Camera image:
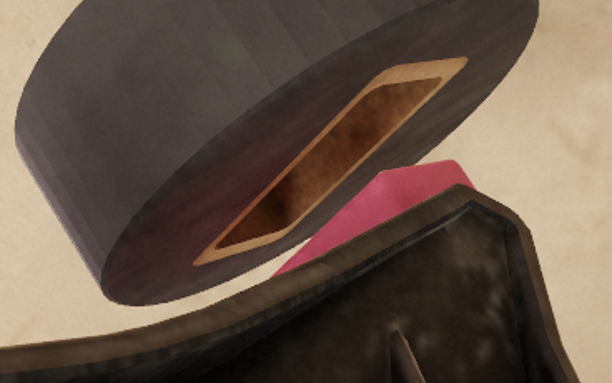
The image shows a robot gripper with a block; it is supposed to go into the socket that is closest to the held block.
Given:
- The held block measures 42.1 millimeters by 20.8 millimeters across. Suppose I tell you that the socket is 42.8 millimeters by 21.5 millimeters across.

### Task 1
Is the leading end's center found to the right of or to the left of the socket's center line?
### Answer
left
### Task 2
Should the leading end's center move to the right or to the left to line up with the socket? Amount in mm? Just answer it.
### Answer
right, 5 mm
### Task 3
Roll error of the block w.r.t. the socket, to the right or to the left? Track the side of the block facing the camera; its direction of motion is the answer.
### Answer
left
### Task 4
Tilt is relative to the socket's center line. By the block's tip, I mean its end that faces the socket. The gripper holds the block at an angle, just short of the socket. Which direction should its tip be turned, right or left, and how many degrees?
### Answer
Left, 3 degrees
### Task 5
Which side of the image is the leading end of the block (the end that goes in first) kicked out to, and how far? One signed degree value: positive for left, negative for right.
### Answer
-3°
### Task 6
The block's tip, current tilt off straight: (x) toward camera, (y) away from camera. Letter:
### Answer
y
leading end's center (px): [336, 237]
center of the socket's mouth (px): [324, 167]
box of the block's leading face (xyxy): [224, 153, 459, 314]
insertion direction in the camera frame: [-0.53, -0.83, 0.20]
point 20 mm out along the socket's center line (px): [393, 268]
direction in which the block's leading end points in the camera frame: [-0.47, -0.84, 0.25]
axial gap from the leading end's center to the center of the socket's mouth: 11 mm
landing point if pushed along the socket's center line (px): [300, 182]
